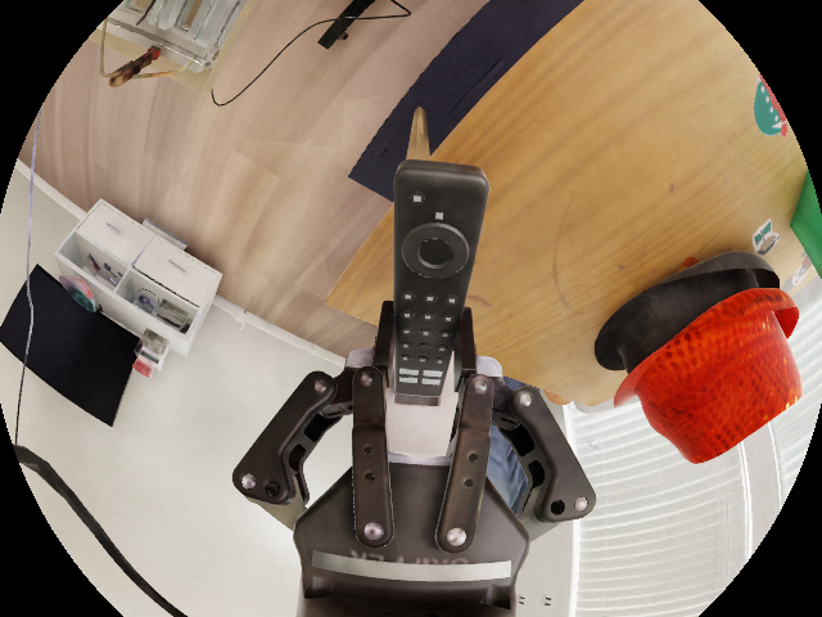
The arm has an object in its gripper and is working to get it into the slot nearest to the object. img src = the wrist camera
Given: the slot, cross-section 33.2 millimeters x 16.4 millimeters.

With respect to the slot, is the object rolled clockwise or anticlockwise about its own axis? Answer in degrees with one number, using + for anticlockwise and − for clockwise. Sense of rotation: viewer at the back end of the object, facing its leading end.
-1

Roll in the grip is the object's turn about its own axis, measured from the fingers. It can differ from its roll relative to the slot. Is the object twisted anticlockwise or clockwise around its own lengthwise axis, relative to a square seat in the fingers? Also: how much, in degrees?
0 deg

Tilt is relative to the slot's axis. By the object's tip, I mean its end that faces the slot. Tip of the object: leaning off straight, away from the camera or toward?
Toward

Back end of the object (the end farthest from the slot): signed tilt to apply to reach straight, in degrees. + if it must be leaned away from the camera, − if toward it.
-7°

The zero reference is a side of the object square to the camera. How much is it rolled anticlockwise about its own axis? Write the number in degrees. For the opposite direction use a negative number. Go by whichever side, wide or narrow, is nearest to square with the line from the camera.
3

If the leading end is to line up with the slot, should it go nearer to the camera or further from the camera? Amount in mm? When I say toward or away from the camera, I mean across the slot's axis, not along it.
nearer, 5 mm

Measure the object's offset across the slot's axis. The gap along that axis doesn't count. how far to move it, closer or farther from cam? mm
closer, 5 mm

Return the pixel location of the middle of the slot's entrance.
(417, 394)

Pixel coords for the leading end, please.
(418, 387)

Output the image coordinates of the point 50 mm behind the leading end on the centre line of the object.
(424, 345)

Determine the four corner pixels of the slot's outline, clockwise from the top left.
(394, 382), (441, 384), (440, 406), (392, 403)

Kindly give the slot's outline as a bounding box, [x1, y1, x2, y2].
[392, 382, 441, 406]

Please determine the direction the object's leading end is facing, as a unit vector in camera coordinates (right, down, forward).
[-0.04, 0.69, 0.72]

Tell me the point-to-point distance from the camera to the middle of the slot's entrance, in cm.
20.6 cm

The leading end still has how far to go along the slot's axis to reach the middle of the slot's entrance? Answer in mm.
Hard to tell at this size: roughly 0 to 10 mm. A closer look would settle it.

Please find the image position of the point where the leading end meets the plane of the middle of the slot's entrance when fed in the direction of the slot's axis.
(418, 388)

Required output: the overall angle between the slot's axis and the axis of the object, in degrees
7 deg
